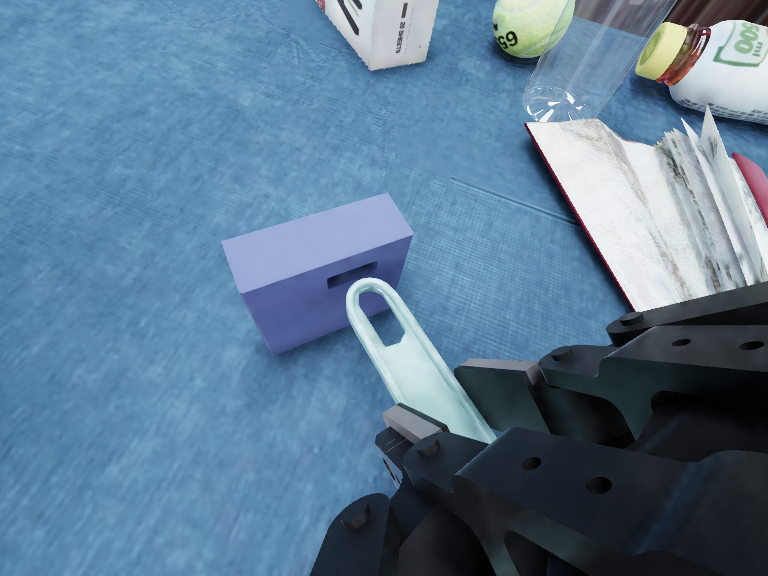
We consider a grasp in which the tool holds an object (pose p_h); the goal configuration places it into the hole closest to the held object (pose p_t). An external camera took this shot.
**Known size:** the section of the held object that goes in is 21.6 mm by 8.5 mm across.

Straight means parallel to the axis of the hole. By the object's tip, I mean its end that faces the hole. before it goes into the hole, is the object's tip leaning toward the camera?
yes
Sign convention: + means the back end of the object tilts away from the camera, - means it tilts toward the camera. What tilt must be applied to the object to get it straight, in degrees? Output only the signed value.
-2
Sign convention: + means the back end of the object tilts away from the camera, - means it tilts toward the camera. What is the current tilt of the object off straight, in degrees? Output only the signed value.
+2
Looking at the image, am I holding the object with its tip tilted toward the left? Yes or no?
Yes
